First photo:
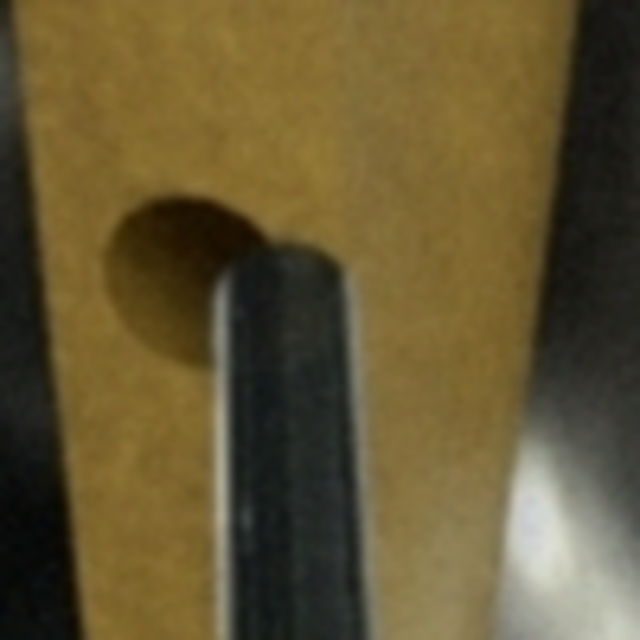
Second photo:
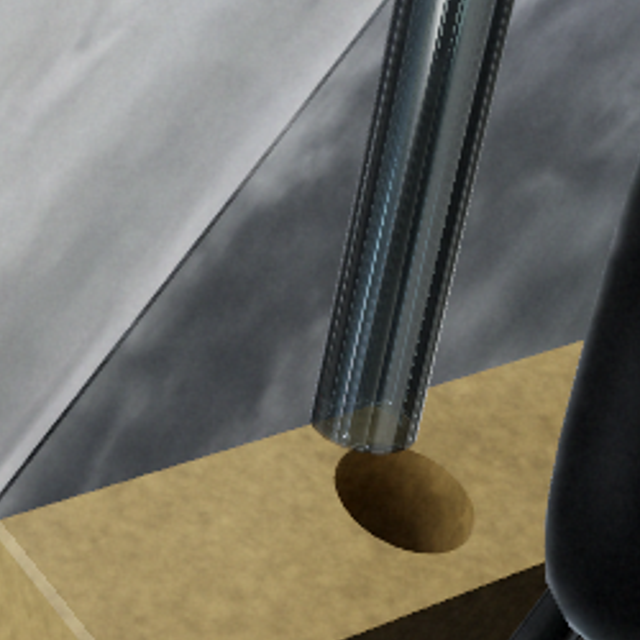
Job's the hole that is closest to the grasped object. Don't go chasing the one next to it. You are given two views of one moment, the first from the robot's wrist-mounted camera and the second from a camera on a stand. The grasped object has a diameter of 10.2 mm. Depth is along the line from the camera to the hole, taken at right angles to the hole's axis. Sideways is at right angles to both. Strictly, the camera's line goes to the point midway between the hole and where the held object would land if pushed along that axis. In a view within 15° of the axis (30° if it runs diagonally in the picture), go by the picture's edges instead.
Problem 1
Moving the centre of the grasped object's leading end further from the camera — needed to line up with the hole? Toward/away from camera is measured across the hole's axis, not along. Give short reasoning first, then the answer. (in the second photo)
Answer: The second photo: leading end at [363, 425], hole at [405, 498]
The first photo: leading end at [286, 305], hole at [196, 283]
Let g be the gap along the axis, d the offset away from the second photo's camera, and s the offset to the right in the second photo
s ≈ -6.5 mm
In the second photo it looks 4.2 mm out along the axis: 0.78 g + 0.62 d + 0.01 s = 4.2
In the first photo it looks 6.4 mm across the axis (right is positive): 0.84 d - 0.54 s = 6.4
Solving: g = 2.7 mm, d = 3.4 mm
Answer: no
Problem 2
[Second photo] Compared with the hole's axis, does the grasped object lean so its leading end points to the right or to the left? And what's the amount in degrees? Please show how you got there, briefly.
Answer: Leading end at [363, 425]
30 mm back along its center line: [425, 135]
If it were straight, that would be at [487, 180]
The difference has a component of 76.8 px to the left
At about 11.44 px/mm, that's 76.8 / 11.44 = 6.7 mm
Its tail end leans asin(6.7 / 30) = 13° that way, so its leading end points to the right
Answer: right, 13 degrees
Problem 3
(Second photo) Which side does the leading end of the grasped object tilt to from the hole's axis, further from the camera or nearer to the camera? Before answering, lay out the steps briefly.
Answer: If it were straight, the grasped object would be seen about 52° from end-on
It's seen about 60° from end-on
Its tail end leans 60 - 52 = 8° further from the camera, so its leading end points nearer to the camera
Answer: nearer
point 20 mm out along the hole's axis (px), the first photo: [126, 434]
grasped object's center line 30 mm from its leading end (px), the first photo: [295, 536]
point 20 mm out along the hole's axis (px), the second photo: [488, 341]
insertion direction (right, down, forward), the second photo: [-0.36, 0.74, 0.57]
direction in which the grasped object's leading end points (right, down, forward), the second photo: [-0.18, 0.88, 0.45]
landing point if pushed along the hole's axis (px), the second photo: [353, 445]
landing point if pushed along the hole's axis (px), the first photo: [294, 286]
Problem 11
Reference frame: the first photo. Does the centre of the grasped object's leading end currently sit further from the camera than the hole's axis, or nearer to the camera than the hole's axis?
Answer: nearer
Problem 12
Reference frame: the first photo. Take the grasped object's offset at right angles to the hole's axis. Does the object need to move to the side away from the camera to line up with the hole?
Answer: Yes
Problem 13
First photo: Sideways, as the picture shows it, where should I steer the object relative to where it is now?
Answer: Further left
